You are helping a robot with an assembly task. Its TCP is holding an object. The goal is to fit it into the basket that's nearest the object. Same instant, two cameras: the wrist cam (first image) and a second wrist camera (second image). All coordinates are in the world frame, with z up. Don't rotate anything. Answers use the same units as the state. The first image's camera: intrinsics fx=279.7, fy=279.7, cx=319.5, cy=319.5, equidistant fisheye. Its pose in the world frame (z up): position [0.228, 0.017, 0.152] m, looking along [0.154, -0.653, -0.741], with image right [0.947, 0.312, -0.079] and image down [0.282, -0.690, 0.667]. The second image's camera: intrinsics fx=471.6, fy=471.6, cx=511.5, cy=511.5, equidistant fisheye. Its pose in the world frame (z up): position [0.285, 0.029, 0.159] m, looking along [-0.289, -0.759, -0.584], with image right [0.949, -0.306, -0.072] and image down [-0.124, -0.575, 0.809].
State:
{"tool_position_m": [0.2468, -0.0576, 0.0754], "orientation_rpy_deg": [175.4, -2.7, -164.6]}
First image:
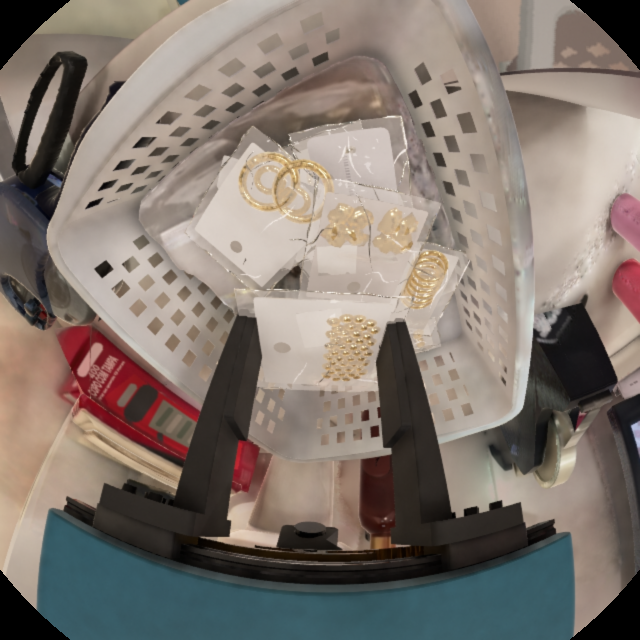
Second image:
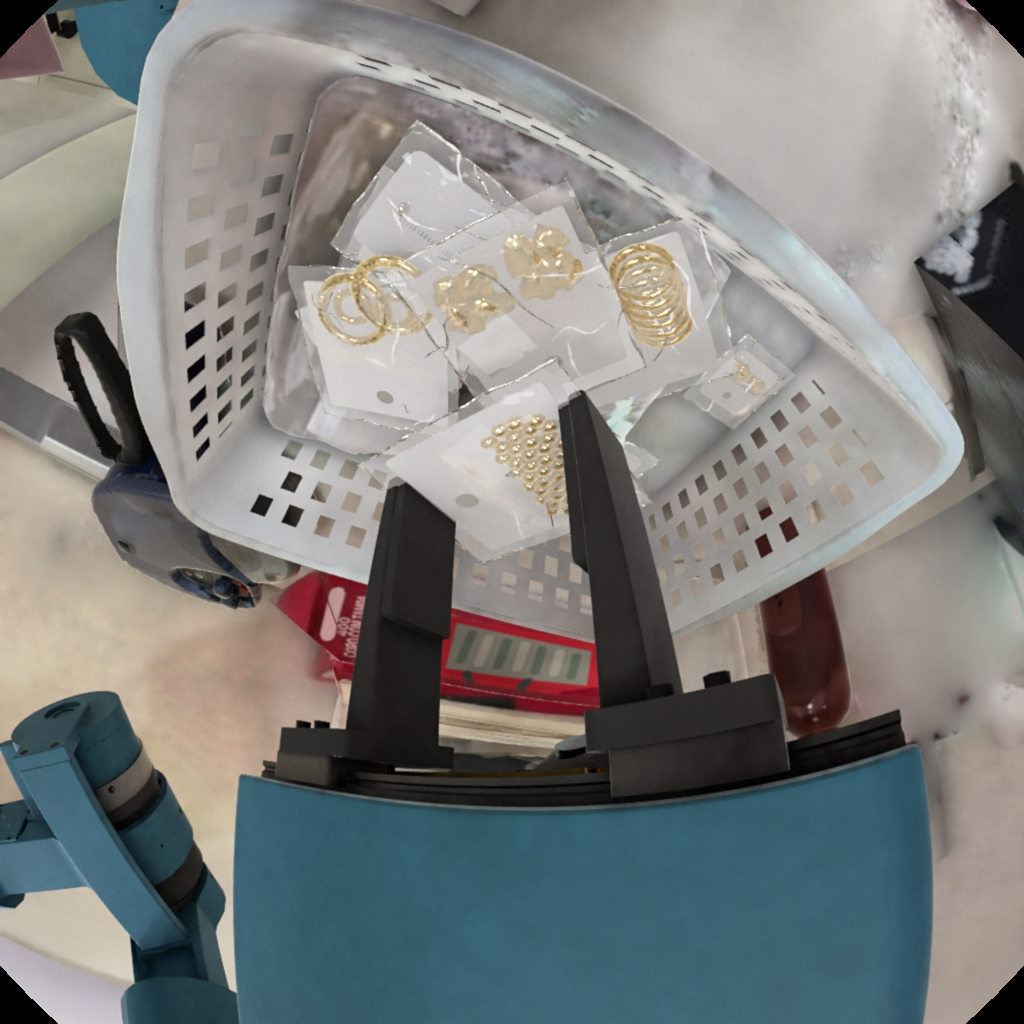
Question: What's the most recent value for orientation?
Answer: [175.4, -2.7, -164.6]

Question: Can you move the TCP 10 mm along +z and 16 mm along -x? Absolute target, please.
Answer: [0.2308, -0.0576, 0.0854]

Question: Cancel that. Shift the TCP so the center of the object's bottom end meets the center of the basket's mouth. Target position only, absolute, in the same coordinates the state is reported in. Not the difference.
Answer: [0.2511, -0.0681, 0.0701]
